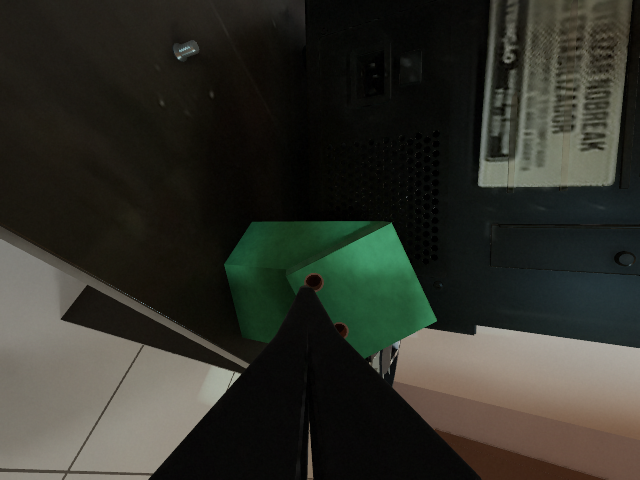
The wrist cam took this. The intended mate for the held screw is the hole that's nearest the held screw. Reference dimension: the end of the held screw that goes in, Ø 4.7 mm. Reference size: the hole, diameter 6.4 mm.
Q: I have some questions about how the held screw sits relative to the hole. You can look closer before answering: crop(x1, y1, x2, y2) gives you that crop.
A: crop(250, 260, 350, 360)
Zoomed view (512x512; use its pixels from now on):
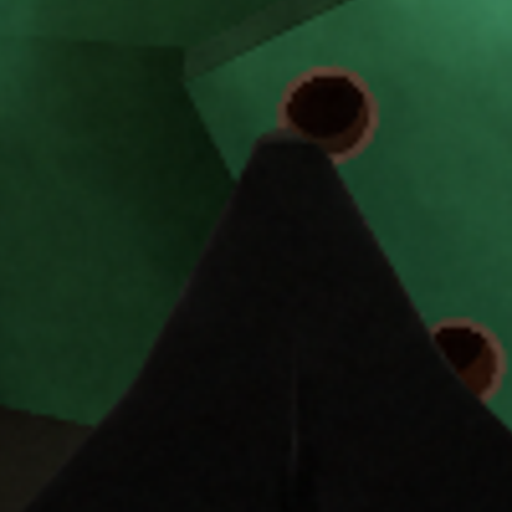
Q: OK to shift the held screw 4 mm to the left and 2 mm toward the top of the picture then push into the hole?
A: No. That move goes the wrong way. Swing the held screw's back end 18° toward the top of the picture, pivoting on its leading end. Shift the held screw 4 mm to the right and 2 mm toward the top of the picture. Then slide it straight in.
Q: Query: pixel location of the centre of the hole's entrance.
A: (327, 115)
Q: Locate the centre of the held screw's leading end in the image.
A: (281, 151)
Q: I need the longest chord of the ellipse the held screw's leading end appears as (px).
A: 62 px
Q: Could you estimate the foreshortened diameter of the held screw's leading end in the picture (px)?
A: 52 px
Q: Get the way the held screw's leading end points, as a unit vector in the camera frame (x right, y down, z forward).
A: [-0.05, -0.40, 0.91]
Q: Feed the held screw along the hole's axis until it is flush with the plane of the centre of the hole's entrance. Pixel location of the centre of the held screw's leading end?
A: (280, 142)
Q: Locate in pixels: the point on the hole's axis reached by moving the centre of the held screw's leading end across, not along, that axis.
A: (329, 123)
